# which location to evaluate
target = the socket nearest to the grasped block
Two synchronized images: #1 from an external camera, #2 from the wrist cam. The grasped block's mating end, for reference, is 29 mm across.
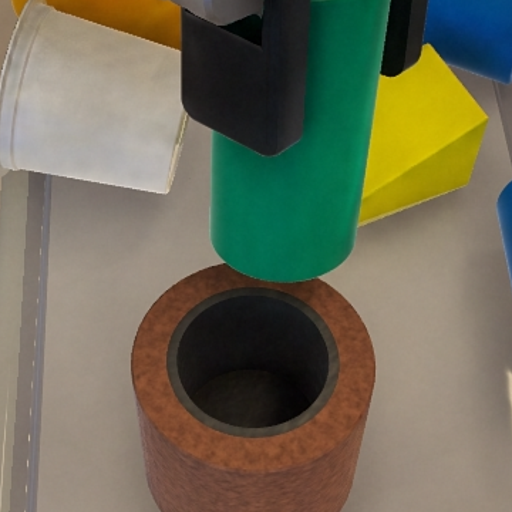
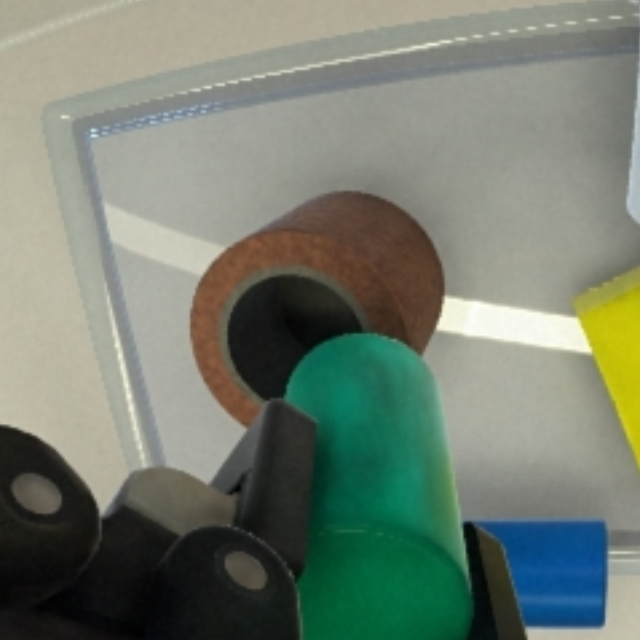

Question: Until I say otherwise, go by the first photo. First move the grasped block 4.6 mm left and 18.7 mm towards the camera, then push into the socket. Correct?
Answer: Not yet. Swing the grasped block's rear end 14 degrees towards the camera, pivoting on its leading end. Then make that move, and guide it straight in.
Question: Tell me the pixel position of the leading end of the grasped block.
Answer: (282, 236)
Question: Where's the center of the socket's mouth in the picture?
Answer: (252, 359)
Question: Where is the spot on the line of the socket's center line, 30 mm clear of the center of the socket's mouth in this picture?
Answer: (255, 275)
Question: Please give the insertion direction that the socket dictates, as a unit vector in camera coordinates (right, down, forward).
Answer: [0.05, 0.56, 0.82]
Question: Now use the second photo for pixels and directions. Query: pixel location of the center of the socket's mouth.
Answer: (294, 345)
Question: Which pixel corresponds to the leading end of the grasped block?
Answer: (363, 404)
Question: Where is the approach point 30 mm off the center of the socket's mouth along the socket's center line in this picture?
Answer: (239, 405)
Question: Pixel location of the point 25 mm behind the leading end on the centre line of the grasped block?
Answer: (362, 472)
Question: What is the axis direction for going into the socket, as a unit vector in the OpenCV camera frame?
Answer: [0.26, -0.39, 0.88]
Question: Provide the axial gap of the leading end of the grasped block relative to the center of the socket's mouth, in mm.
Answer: 16.6
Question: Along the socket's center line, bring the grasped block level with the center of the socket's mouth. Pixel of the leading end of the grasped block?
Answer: (383, 370)
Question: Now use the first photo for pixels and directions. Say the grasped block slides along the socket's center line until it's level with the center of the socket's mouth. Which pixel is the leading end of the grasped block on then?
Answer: (278, 282)
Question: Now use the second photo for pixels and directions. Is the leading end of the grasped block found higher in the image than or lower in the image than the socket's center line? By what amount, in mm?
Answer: 3.6 mm lower
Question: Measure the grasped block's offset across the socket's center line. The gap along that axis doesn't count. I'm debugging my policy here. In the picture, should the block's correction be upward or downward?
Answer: Upward
